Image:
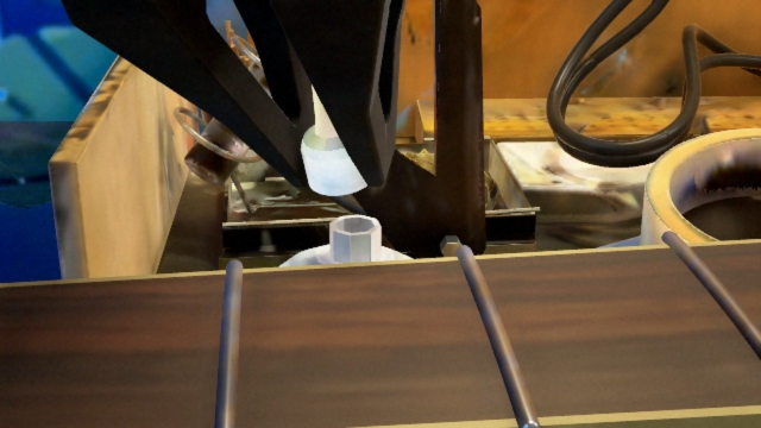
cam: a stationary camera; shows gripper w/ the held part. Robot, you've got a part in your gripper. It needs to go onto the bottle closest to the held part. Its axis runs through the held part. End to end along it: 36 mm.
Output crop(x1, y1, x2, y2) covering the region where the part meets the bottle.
crop(250, 120, 440, 310)
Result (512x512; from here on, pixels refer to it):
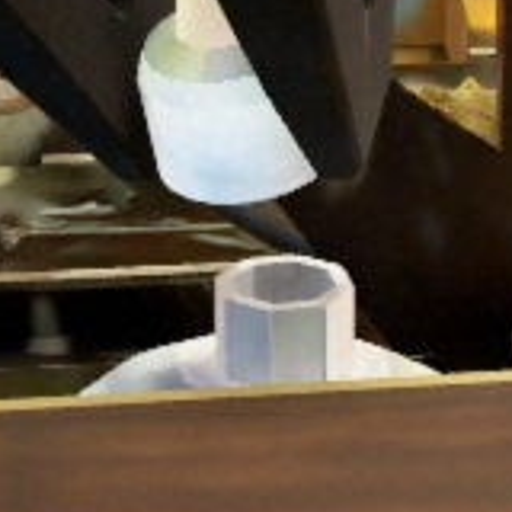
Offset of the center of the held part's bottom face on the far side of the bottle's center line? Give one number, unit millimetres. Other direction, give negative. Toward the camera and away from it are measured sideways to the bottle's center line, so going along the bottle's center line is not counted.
-0.4
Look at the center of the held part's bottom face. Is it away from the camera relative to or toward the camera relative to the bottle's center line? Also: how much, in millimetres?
0.4 mm toward
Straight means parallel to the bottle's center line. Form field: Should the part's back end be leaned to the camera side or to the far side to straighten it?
The back end should be leaned 11° to the far side.
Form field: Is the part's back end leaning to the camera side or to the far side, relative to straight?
The back end leans 11° to the camera side.
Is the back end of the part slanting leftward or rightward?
It slants leftward.
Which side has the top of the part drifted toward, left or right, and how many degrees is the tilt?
Left, 10°
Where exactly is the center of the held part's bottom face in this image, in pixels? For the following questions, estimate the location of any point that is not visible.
(251, 150)
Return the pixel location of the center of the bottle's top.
(284, 281)
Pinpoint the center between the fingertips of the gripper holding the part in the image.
(257, 132)
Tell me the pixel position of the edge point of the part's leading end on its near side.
(254, 201)
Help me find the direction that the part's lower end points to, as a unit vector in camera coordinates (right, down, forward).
[0.16, 0.81, 0.56]
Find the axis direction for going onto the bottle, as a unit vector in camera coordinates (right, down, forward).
[0.00, 0.92, 0.40]
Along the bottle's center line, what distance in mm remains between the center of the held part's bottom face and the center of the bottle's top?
12.7 mm
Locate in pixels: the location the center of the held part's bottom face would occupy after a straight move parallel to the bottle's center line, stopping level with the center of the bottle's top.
(252, 284)
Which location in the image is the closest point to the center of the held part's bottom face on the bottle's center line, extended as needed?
(283, 148)
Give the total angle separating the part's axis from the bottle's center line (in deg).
15
